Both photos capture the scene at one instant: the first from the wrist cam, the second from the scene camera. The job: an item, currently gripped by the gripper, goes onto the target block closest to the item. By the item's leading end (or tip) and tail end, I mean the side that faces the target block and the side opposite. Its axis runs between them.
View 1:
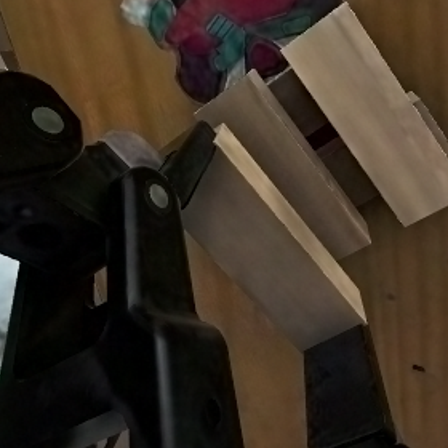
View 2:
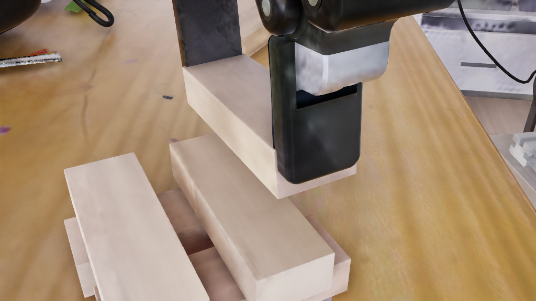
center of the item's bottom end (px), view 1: (266, 231)
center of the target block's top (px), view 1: (283, 180)
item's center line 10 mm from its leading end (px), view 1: (264, 251)
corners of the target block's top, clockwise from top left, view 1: (190, 114), (247, 72), (372, 244), (314, 273)
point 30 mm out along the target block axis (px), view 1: (273, 224)
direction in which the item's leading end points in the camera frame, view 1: [0.06, -0.37, 0.93]
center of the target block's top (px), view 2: (240, 190)
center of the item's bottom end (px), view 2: (259, 133)
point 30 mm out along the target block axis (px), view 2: (238, 109)
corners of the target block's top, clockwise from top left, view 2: (167, 143), (230, 127), (337, 253), (255, 283)
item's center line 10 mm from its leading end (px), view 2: (257, 105)
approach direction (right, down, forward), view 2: [0.00, 0.83, 0.55]
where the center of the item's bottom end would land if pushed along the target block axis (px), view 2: (260, 171)
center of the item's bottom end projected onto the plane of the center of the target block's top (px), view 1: (271, 208)
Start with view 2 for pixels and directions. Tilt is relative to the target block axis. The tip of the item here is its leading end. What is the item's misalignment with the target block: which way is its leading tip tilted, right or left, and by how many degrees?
Right, 4.0 degrees
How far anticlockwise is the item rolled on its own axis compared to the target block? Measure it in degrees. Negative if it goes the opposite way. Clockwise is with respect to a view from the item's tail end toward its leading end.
-0.5
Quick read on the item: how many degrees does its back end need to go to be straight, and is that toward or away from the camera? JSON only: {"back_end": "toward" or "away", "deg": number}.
{"back_end": "toward", "deg": 4.9}
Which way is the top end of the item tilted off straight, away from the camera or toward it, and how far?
Away from the camera, 4.9 degrees
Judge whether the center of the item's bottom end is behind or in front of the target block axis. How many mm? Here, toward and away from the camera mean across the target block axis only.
10.3 mm behind
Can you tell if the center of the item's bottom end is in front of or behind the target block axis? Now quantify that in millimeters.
10.3 mm behind
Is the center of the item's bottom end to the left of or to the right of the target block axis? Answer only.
right
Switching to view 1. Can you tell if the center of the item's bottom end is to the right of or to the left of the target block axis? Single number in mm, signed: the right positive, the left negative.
-1.7
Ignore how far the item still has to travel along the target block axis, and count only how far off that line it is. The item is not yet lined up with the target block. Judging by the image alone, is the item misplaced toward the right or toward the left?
Toward the left
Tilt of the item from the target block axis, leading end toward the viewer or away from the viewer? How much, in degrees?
2.8° toward
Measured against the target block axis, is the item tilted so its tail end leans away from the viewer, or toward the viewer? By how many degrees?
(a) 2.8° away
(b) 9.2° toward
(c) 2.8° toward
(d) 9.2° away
a
